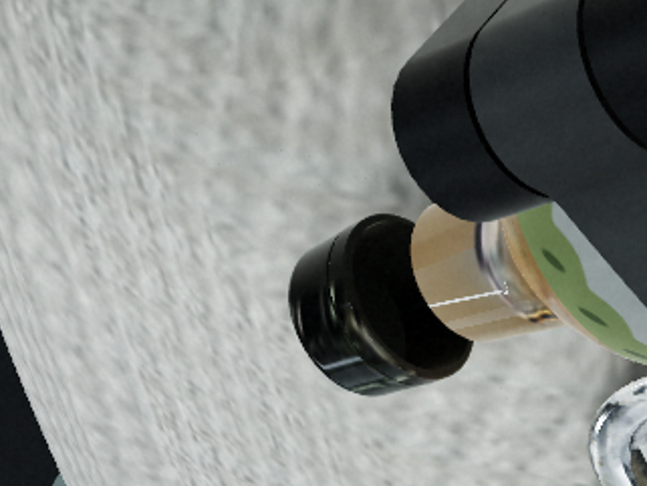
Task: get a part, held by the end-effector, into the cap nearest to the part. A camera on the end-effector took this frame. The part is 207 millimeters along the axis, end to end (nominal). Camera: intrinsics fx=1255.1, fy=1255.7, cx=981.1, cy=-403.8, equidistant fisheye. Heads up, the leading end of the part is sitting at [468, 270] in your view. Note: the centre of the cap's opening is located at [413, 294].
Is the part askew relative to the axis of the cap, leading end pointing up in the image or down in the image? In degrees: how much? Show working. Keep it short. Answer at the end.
Leading end at [468, 270]
20 mm back along its center line: [548, 240]
If it were straight, that would be at [552, 233]
The difference has a component of 5.1 px down in the image
At about 6.05 px/mm, that's 5.1 / 6.05 = 0.8 mm
Its back end leans asin(0.8 / 20) = 2° that way, so its leading end points up in the image
=> up, 2 deg
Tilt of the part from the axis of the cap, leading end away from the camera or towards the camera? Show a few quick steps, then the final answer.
If it were straight, the part would be seen about 52° from end-on
It's seen about 46° from end-on
Its back end leans 52 - 46 = 6° towards the camera, so its leading end points away from the camera
=> away
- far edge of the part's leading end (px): [512, 251]
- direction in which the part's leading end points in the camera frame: [-0.85, 0.51, 0.15]
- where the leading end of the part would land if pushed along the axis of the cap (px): [419, 292]
